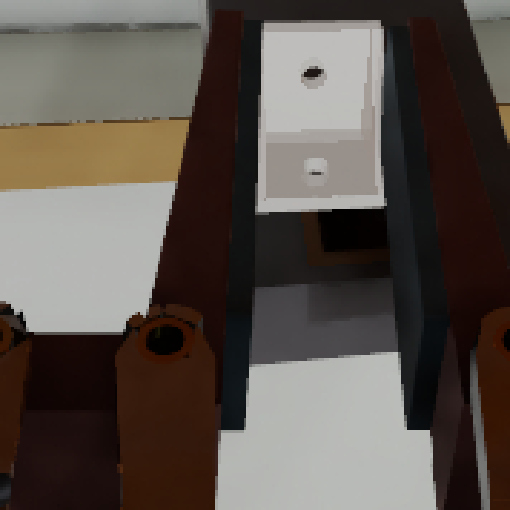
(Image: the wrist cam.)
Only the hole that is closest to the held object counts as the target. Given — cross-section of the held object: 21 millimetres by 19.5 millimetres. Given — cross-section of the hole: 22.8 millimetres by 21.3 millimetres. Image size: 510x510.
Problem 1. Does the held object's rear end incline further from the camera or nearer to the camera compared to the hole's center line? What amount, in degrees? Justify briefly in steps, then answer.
If it were straight, the held object would be seen about 41° from end-on
It's seen about 52° from end-on
Its rear end leans 52 - 41 = 11° further from the camera, so its leading end points nearer to the camera
Answer: further, 11 deg
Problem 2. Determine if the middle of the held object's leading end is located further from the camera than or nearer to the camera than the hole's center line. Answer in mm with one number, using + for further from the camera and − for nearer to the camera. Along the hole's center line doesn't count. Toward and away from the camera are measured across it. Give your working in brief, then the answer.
Leading end at x=313, y=170, hole at x=382, y=195
Gap along the axis ≈ 7.7 mm
Pushed straight in, it lands at x=309, y=201
Its miss has a component of 16.0 px nearer to the camera
Scale that way ≈ 4.74 px/mm
Offset = 16.0 / 4.74 = 3.4 mm
Answer: -3.4
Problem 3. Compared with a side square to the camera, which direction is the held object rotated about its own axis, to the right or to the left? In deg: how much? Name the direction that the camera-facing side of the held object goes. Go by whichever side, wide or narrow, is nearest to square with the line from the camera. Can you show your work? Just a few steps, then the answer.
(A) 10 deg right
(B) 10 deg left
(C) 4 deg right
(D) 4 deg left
Across its leading end, its midline runs from x=247, y=172 to x=377, y=167
Square to the camera, that would run from x=248, y=165 to x=377, y=175
So it's rolled about 10° to the right
Answer: A
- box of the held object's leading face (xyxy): [243, 131, 387, 213]
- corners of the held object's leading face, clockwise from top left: x=243, y=135, x=367, y=131, x=387, y=207, x=252, y=213
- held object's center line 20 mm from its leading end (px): x=322, y=66
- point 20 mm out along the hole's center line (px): x=397, y=111
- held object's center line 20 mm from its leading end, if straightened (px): x=323, y=81
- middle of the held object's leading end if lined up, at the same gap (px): x=388, y=164
